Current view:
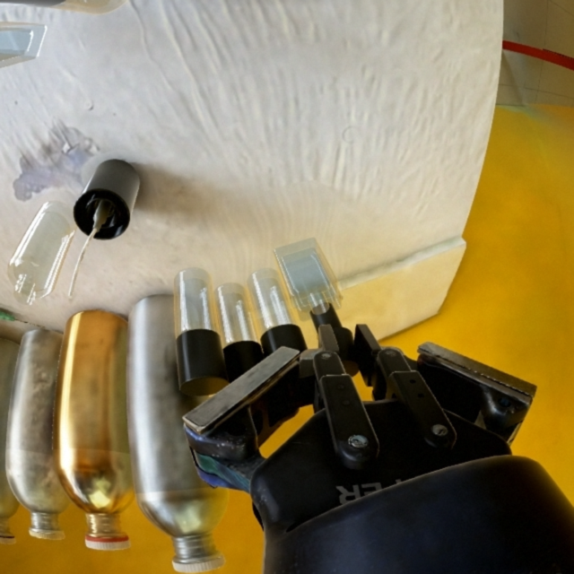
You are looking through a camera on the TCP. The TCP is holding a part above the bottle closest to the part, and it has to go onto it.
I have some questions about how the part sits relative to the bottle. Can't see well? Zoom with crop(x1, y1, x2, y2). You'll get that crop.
crop(280, 270, 400, 390)
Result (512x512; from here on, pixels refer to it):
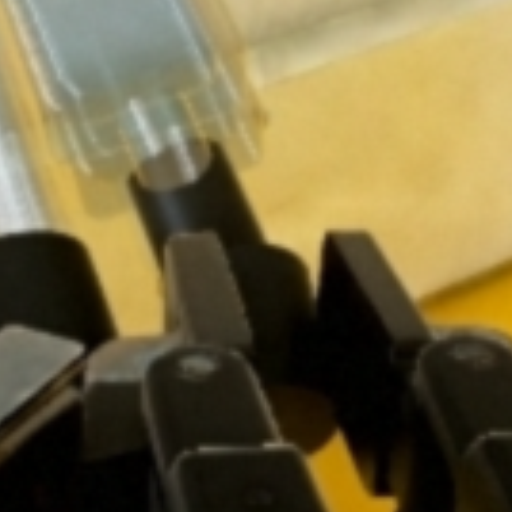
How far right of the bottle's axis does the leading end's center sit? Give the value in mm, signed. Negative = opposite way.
3.1
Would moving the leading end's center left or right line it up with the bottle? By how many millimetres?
3.1 mm left
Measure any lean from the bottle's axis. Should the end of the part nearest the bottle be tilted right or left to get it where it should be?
left
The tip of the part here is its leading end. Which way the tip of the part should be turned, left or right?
It should be turned to the left.
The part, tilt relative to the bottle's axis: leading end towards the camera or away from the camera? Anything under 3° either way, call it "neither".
away
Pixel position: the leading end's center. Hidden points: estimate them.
(249, 288)
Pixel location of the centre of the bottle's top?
(175, 167)
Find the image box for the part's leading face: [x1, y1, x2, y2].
[188, 243, 311, 330]
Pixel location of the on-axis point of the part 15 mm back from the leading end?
(262, 362)
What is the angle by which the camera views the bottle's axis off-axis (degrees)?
59
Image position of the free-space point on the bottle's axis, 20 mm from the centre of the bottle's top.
(219, 270)
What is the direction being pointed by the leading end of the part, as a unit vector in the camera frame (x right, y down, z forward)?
[0.00, -0.58, 0.81]
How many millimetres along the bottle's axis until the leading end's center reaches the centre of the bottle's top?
23.3 mm
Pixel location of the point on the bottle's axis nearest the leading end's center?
(227, 288)
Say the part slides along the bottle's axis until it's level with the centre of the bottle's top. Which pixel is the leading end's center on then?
(197, 169)
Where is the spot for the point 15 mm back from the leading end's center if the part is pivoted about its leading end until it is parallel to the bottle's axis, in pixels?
(285, 372)
